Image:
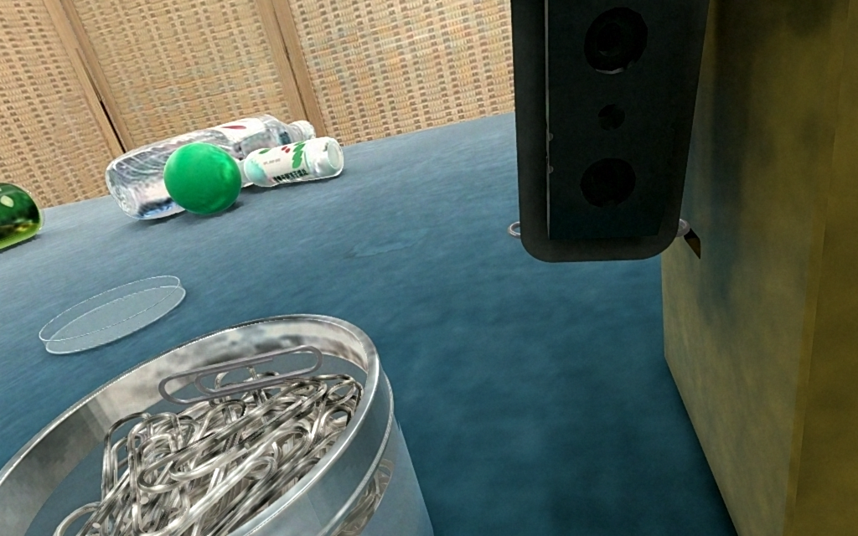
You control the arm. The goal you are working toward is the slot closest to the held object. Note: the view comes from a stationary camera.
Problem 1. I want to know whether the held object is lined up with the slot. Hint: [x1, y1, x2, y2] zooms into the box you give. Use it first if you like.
[630, 160, 770, 300]
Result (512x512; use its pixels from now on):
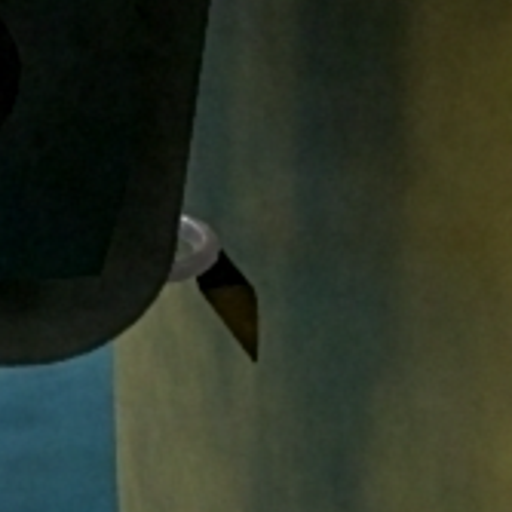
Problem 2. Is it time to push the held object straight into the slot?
Not yet. Tilt the held object's rear end 6° down in the image and 4° away from the camera, pivoting on its leading end. Turn it 4° counterclockwise, as seen from its rear end. Move the held object 2.3 mm down in the image and 5.8 mm away from the camera. Then guide it straight in.
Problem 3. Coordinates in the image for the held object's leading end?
(216, 239)
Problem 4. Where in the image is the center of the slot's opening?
(225, 289)
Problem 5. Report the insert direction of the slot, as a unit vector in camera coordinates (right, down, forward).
[0.96, -0.12, -0.27]
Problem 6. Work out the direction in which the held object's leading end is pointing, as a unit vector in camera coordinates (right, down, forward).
[0.98, -0.02, -0.20]
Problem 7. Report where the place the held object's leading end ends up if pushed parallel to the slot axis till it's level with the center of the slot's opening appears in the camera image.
(253, 235)
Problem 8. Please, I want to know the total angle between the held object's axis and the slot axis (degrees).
7
